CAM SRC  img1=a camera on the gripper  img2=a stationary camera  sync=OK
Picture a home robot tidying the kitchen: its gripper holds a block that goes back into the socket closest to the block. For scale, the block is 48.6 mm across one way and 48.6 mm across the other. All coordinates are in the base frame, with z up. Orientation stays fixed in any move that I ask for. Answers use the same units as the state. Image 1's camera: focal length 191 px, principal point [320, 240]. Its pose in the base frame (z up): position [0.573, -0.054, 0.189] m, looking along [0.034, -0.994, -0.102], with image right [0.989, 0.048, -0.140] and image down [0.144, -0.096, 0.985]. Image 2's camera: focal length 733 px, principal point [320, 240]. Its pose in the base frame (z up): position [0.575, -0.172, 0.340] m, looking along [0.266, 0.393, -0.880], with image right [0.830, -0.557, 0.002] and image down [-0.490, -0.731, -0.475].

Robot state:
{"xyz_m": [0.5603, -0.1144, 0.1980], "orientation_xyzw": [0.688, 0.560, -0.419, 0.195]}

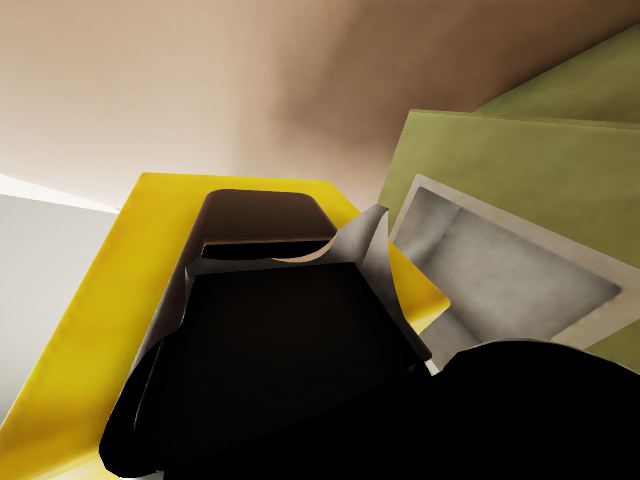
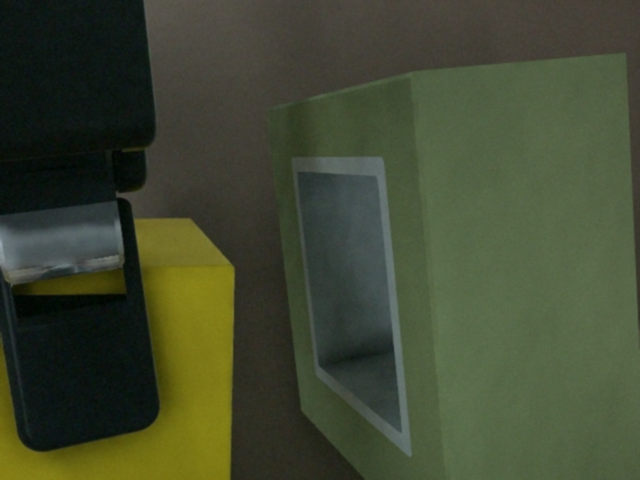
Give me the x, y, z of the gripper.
[0.5603, -0.1144, 0.1980]

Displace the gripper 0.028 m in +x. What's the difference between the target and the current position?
[0.0280, 0.0000, 0.0000]
